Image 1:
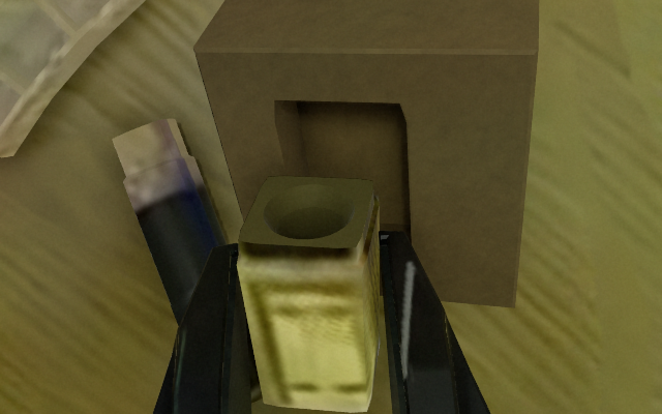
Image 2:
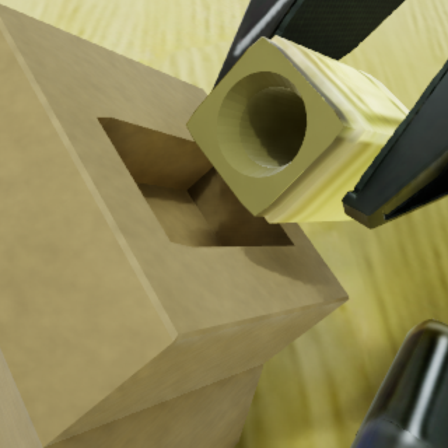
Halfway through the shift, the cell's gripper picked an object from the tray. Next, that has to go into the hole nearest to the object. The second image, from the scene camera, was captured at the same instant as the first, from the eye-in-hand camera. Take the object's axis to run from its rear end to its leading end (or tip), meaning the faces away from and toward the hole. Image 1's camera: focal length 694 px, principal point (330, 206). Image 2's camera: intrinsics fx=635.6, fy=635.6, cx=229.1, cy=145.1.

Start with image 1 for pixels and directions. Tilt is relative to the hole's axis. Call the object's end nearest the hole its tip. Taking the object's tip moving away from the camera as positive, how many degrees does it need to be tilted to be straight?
-8°
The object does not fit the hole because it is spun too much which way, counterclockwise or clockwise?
clockwise
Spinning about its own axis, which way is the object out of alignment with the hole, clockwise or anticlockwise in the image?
It's out clockwise.
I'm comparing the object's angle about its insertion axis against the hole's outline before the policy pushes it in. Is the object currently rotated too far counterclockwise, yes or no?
No.
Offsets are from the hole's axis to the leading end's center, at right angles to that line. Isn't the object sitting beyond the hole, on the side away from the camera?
Yes
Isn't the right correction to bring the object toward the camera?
Yes
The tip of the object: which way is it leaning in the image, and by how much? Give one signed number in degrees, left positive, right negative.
2°
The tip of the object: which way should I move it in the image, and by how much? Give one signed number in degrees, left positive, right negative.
-2°
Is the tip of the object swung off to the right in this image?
No.
